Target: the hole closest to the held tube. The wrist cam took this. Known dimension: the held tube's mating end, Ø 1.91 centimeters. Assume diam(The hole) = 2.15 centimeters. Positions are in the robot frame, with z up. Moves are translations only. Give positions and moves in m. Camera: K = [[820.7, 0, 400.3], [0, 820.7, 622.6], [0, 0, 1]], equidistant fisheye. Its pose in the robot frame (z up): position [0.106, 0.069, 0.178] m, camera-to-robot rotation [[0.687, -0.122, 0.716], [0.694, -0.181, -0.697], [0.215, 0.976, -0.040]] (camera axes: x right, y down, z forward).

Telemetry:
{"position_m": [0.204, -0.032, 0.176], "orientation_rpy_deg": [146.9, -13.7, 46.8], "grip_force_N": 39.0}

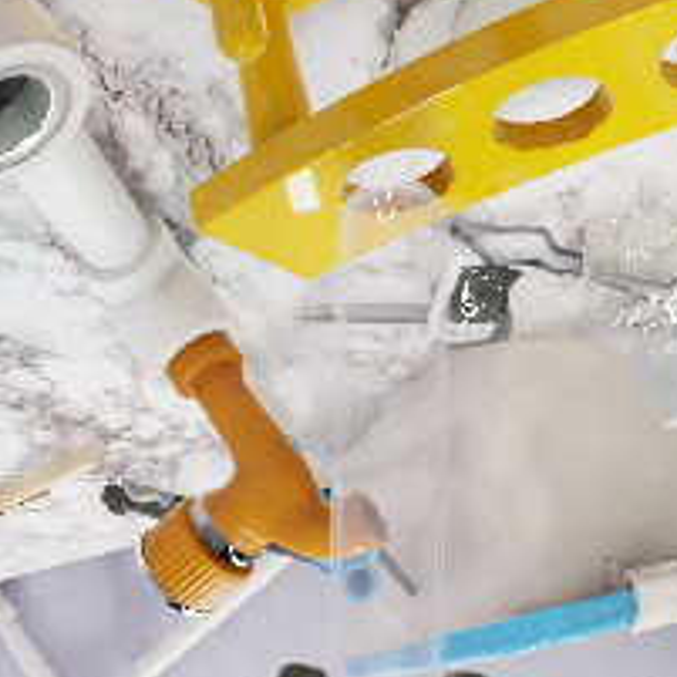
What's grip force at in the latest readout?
39.0 N
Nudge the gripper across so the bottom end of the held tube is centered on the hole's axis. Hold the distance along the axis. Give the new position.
[0.212, -0.037, 0.176]
